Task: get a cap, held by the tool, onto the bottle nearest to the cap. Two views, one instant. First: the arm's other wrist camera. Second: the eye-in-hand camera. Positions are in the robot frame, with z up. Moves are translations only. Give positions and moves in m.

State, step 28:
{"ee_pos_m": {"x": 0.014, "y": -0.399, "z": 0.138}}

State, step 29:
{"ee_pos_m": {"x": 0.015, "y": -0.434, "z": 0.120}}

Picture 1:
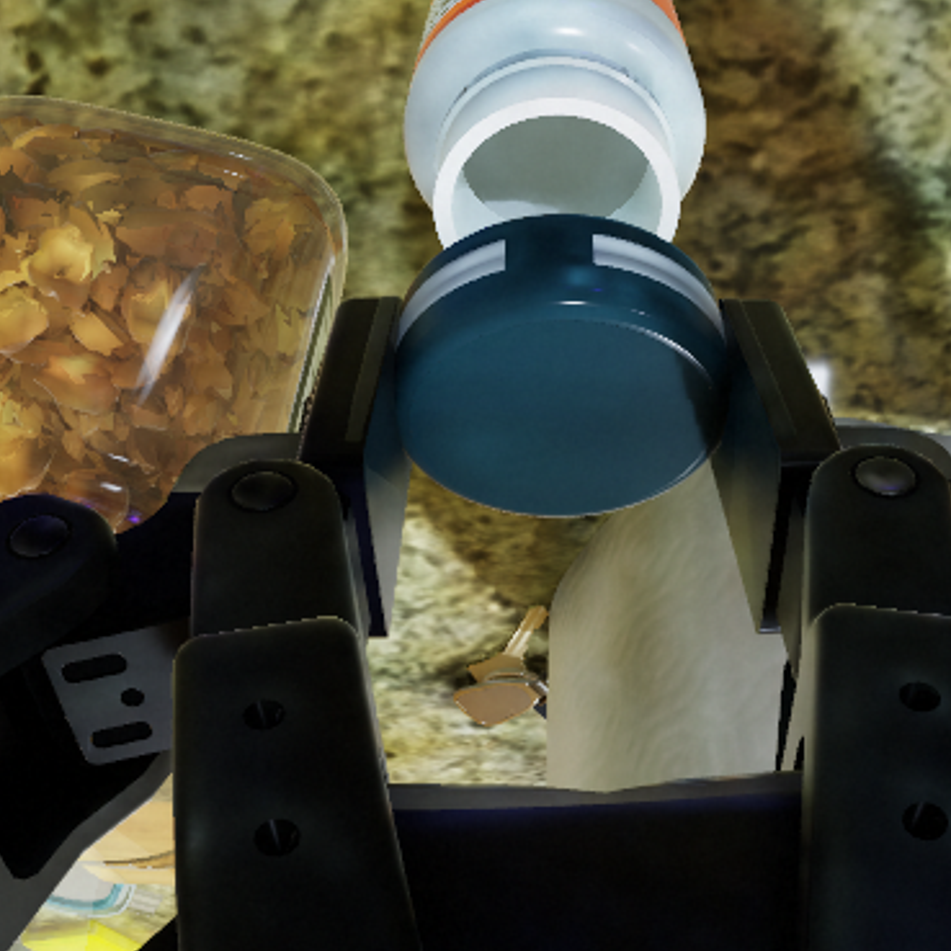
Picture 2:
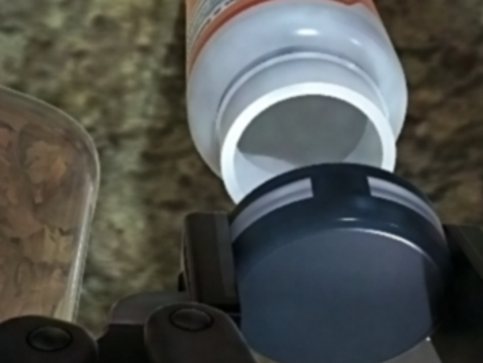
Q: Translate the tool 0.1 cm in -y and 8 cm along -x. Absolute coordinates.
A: {"x": -0.065, "y": -0.435, "z": 0.120}
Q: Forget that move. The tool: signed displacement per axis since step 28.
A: {"x": 0.001, "y": -0.035, "z": -0.018}
